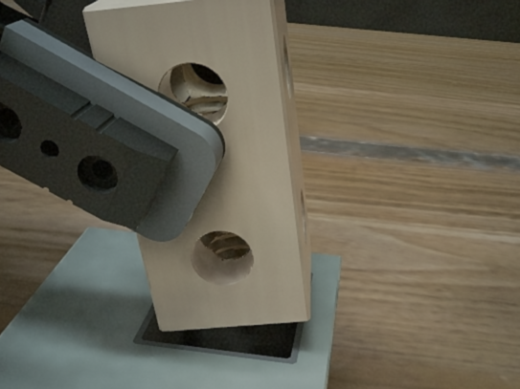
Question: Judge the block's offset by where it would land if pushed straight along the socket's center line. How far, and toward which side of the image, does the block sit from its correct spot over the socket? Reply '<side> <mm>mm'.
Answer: right 2.4mm

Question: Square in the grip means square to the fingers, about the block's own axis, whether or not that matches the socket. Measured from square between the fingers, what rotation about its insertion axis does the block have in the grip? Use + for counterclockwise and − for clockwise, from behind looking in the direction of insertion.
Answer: 8°

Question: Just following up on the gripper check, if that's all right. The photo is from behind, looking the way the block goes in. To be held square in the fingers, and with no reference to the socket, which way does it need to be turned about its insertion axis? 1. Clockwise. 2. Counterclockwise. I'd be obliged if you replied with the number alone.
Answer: 1

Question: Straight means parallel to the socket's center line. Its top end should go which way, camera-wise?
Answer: Toward the camera.

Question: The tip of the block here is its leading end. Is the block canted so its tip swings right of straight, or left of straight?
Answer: Right

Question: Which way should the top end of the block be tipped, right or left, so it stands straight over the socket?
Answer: It should be tipped right.

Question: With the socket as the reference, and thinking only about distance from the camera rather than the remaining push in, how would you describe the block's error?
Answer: Closer to the camera than the target

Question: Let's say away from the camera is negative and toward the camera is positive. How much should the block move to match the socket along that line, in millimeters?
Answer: -0.9 mm

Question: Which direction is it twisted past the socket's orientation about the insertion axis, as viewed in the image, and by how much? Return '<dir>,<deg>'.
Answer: counterclockwise,6
